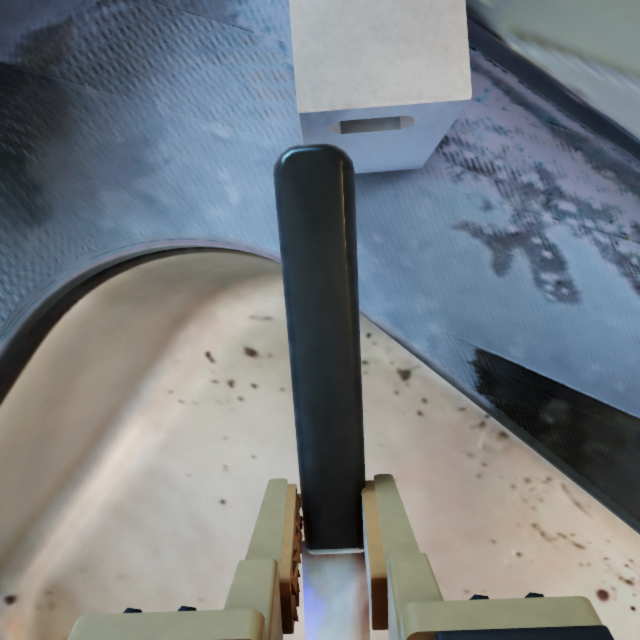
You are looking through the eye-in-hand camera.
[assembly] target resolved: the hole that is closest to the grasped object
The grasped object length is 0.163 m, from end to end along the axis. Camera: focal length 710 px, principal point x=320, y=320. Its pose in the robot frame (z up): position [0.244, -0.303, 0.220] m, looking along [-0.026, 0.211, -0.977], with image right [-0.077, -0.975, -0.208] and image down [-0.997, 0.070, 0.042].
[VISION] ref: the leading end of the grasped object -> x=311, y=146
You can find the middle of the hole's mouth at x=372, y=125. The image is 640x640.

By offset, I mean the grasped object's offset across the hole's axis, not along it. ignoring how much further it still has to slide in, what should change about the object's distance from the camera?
make it farther

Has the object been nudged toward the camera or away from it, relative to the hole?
Toward it

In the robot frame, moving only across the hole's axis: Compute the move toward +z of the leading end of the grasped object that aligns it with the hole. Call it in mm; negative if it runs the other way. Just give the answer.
-4.7

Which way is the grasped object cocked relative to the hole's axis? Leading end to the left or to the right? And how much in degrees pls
right, 1°

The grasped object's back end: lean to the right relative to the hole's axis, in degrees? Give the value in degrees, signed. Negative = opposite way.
-1

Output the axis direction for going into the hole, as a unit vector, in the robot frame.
[1.00, 0.00, 0.00]

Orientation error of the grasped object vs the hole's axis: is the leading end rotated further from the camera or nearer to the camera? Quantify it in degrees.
nearer, 1°

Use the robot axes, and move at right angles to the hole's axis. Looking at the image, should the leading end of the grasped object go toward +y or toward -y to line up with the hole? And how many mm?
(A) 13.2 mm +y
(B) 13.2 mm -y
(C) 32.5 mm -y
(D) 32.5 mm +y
B

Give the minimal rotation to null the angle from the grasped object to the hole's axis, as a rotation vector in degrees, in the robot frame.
[0, 1, 1]
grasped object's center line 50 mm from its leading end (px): x=325, y=372
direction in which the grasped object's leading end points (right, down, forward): [-0.06, -1.00, -0.05]
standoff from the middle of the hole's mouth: 3.9 mm
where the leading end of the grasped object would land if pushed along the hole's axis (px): x=310, y=127
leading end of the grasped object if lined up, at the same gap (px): x=373, y=143
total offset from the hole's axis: 14.0 mm
